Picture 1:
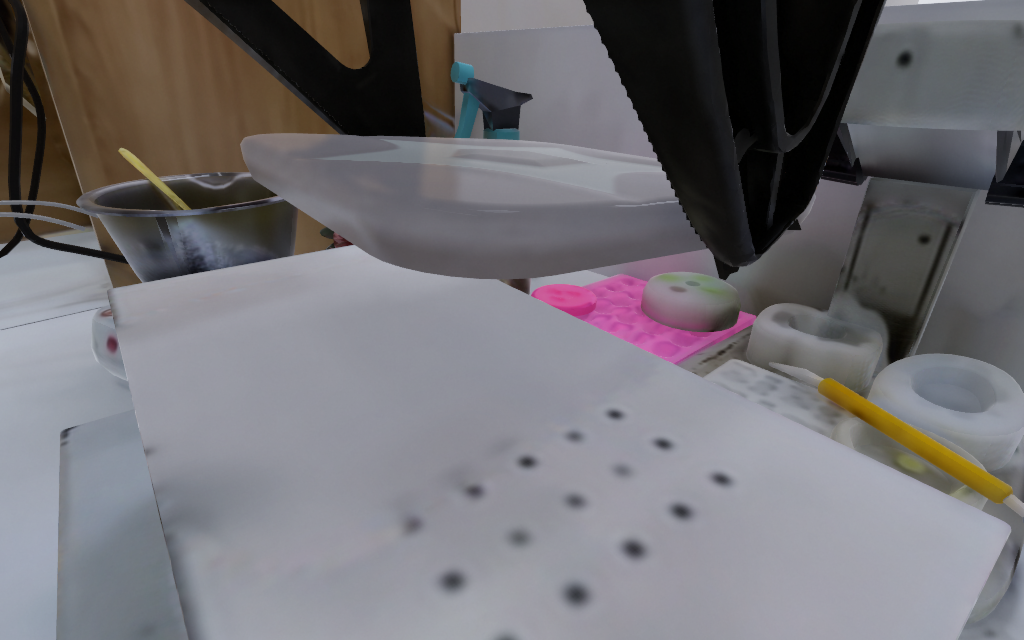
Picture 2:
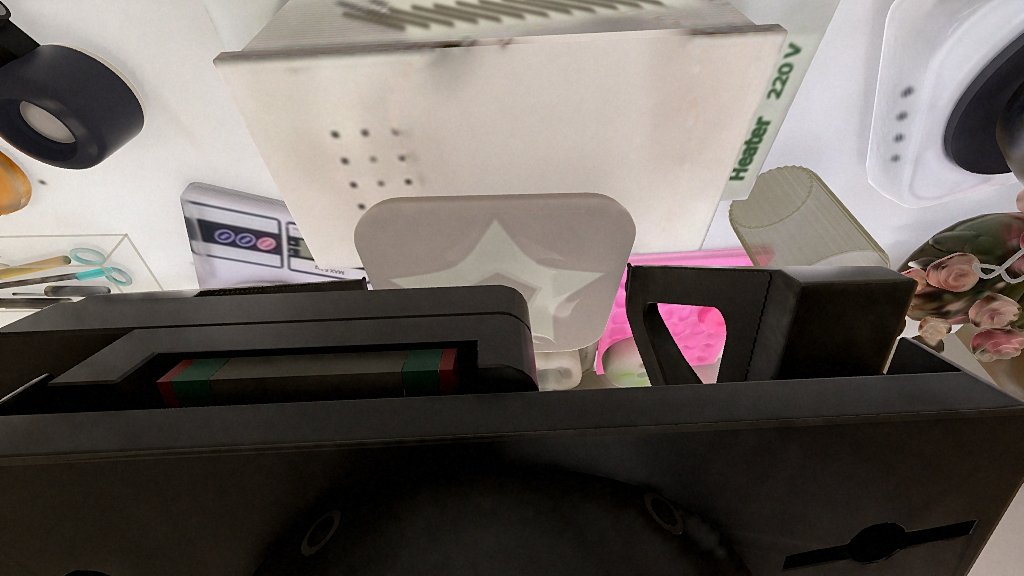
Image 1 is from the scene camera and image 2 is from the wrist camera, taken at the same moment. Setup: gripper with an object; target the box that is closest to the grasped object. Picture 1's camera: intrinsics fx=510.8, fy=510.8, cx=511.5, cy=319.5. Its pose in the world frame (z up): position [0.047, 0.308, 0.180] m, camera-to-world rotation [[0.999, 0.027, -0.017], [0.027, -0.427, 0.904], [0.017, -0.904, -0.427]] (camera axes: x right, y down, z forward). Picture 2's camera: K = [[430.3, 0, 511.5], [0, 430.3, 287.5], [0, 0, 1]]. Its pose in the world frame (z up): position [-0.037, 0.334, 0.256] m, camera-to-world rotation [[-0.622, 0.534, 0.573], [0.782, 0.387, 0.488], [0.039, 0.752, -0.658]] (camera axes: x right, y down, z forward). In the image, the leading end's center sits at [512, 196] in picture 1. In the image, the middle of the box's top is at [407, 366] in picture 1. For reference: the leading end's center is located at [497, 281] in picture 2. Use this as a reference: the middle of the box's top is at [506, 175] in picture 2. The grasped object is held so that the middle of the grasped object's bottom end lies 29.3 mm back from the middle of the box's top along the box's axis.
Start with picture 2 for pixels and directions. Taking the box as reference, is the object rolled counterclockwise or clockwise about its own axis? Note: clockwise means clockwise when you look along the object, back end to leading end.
clockwise

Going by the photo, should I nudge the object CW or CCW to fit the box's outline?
Nudge it 2° CCW.

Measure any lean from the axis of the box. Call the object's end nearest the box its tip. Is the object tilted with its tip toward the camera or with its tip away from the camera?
It's tilted 4° with its tip toward the camera.

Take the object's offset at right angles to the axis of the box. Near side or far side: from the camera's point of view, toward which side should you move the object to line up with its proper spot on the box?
Near side

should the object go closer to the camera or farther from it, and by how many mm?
closer to the camera, 20.5 mm

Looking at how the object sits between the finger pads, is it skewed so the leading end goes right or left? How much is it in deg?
Can't tell exactly from this view: somewhere between 11 degrees left and 53 degrees right. A closer look or another angle would help.

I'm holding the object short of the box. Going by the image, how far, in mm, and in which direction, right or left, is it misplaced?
4.0 mm, left
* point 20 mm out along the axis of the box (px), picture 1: [399, 262]
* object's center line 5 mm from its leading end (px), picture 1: [514, 167]
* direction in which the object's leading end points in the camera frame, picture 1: [-0.07, 0.92, 0.39]
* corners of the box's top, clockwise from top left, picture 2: [205, 57], [793, 28], [701, 251], [319, 270]
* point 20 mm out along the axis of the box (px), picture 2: [508, 213]
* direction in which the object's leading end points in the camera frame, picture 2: [-0.04, -0.80, 0.60]
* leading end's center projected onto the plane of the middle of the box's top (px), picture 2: [496, 222]
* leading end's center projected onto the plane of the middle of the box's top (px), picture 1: [510, 344]

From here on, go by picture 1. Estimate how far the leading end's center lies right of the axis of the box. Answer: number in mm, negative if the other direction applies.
19.6

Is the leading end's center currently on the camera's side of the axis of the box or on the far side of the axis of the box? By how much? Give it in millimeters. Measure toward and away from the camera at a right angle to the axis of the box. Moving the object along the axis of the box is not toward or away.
7.3 mm to the far side
